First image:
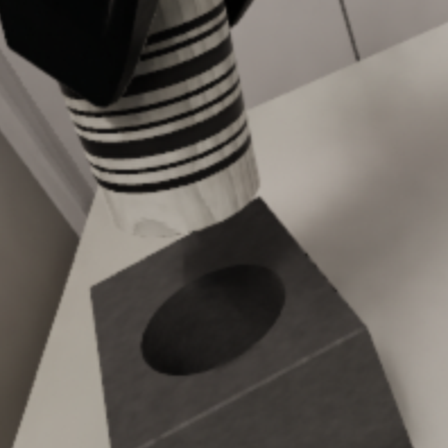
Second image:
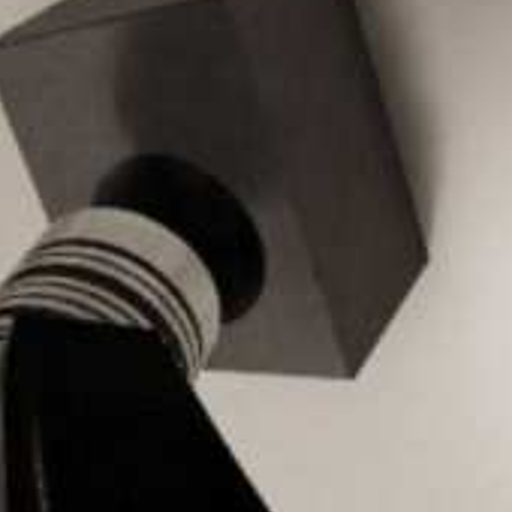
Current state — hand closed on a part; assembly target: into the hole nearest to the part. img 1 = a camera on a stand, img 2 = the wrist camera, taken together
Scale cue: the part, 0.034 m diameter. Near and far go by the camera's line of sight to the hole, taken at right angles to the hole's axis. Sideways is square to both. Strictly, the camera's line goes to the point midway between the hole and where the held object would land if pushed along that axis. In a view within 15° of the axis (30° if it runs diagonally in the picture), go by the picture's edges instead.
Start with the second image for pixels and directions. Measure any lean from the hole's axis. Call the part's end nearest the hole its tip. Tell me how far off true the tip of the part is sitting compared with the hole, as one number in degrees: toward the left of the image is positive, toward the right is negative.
8.6°
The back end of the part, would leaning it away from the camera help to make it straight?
Yes
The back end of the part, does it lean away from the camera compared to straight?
No
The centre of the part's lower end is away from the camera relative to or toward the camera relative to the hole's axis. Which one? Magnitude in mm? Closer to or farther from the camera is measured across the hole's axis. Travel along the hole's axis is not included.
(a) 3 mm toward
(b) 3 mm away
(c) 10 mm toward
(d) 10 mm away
c
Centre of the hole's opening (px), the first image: (211, 315)
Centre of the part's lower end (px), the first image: (184, 196)
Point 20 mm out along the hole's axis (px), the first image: (173, 251)
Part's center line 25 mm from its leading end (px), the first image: (151, 81)
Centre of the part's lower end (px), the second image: (122, 294)
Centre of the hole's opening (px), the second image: (174, 242)
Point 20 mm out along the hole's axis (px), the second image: (119, 297)
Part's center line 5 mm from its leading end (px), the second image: (111, 311)
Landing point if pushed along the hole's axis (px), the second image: (200, 216)
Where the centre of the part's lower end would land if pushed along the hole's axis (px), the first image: (235, 289)
